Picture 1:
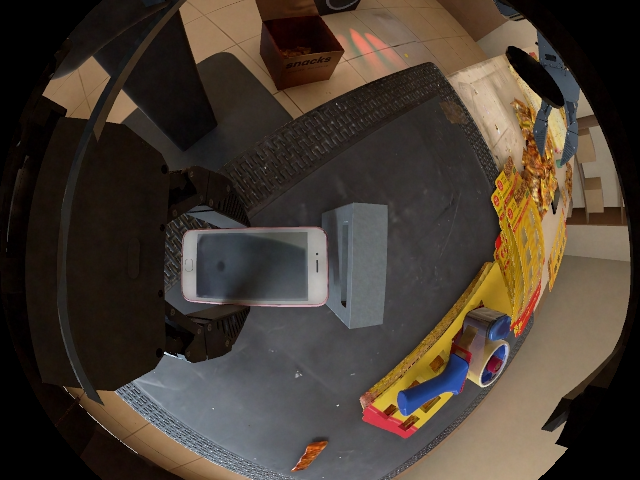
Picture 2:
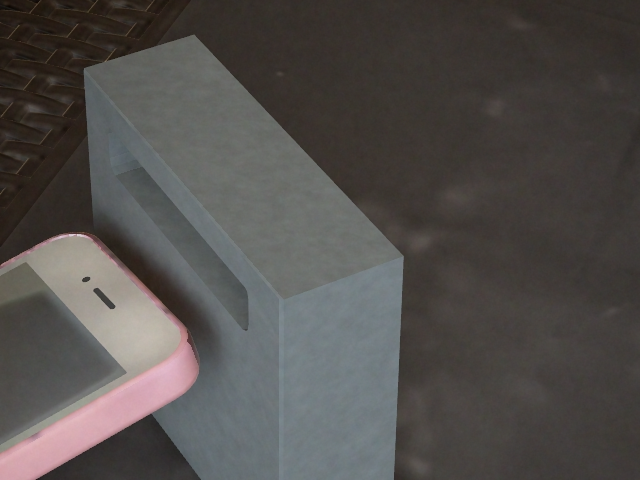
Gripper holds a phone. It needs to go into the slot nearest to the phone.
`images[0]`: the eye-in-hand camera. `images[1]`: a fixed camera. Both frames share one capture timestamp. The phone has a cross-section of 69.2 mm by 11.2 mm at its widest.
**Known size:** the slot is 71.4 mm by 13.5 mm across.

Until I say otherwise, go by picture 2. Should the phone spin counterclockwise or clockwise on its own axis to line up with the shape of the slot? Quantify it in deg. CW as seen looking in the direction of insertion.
Clockwise, 10°

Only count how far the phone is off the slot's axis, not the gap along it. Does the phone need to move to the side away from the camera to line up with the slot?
No

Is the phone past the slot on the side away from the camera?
Yes

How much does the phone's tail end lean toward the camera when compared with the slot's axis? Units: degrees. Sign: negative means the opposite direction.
-7

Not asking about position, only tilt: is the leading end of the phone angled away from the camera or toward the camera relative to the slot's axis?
Toward
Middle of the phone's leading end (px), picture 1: (328, 266)
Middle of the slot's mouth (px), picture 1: (344, 264)
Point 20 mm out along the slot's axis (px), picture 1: (321, 265)
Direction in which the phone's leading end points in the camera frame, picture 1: [1.00, -0.01, 0.05]
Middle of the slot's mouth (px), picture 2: (175, 227)
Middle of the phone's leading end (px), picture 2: (147, 294)
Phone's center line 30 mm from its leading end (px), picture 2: (36, 356)
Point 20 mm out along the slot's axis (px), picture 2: (98, 253)
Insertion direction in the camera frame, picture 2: [0.87, -0.31, 0.39]
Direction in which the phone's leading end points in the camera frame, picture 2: [0.84, -0.47, 0.27]
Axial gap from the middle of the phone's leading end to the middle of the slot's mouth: 9.5 mm
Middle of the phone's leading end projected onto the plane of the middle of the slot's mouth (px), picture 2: (183, 281)
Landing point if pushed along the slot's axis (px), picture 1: (338, 265)

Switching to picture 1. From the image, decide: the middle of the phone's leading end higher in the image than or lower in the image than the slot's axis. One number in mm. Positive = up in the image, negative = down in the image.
-0.8

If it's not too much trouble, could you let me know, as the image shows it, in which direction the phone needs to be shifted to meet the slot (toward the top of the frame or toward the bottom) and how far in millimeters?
Toward the top of the frame, 0.8 mm
